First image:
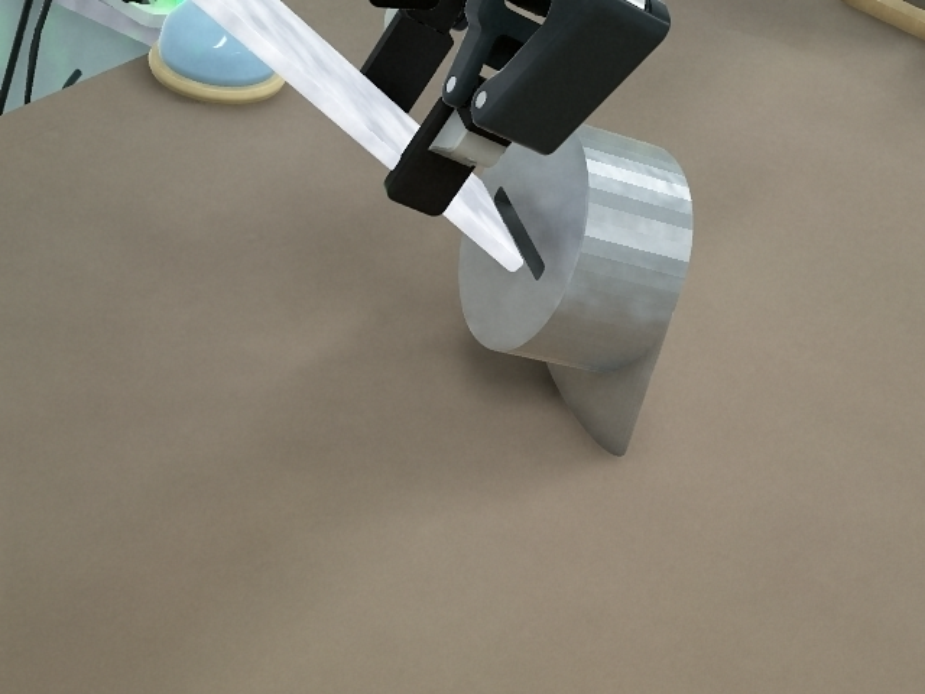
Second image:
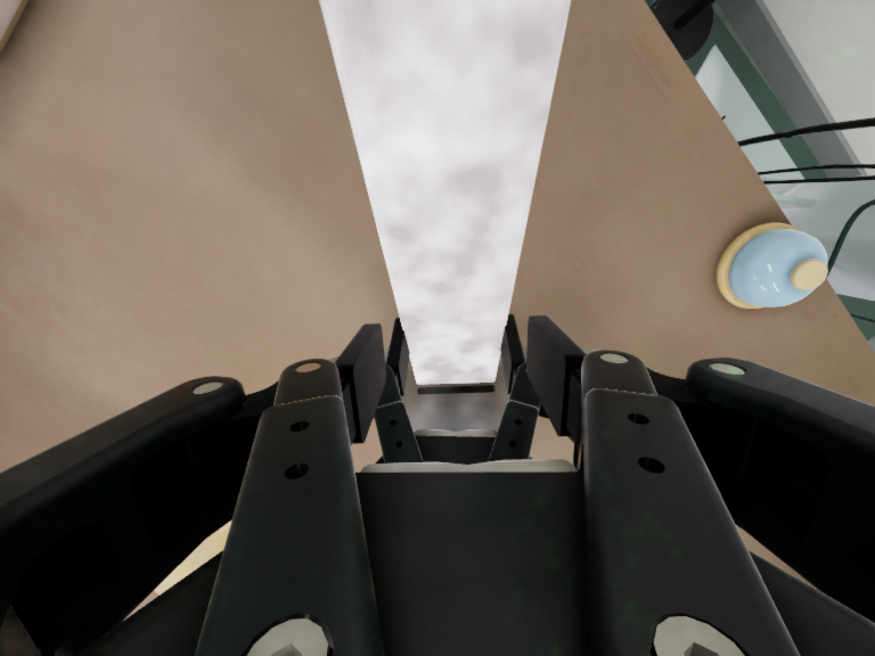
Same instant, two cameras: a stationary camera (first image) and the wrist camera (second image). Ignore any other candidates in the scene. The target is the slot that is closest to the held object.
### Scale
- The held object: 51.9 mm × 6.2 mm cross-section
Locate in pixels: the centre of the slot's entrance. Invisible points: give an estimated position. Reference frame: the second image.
[456, 389]
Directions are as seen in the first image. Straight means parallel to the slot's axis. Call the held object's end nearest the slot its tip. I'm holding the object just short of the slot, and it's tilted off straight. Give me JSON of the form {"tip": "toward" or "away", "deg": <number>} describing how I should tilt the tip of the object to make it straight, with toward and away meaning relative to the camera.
{"tip": "toward", "deg": 12}
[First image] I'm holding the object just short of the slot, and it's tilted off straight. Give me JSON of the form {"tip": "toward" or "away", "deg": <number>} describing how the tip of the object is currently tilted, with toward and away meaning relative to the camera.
{"tip": "away", "deg": 12}
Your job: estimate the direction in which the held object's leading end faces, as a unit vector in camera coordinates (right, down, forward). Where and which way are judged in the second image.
[0.05, 0.55, 0.83]
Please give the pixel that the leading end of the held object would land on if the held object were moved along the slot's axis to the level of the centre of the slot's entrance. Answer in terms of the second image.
[455, 389]
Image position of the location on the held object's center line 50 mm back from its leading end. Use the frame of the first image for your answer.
[407, 148]
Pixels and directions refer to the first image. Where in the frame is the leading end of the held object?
[498, 227]
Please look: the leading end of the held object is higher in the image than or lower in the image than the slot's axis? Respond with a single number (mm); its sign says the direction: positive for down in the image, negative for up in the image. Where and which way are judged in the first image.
0
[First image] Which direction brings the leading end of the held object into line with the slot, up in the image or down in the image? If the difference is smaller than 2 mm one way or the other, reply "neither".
neither
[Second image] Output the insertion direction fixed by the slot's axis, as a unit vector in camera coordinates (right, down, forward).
[0.05, 0.84, 0.54]
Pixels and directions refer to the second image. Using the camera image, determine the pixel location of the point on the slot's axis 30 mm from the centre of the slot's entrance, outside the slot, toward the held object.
[454, 354]
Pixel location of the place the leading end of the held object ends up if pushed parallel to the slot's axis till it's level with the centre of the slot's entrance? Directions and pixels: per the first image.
[518, 232]
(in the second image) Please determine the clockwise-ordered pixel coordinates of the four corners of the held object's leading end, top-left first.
[416, 377], [494, 374], [495, 383], [416, 385]
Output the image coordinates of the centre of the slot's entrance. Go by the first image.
[518, 231]
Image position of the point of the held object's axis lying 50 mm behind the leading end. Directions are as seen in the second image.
[454, 340]
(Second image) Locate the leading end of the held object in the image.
[455, 380]
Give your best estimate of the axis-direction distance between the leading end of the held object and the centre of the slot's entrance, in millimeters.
8 mm
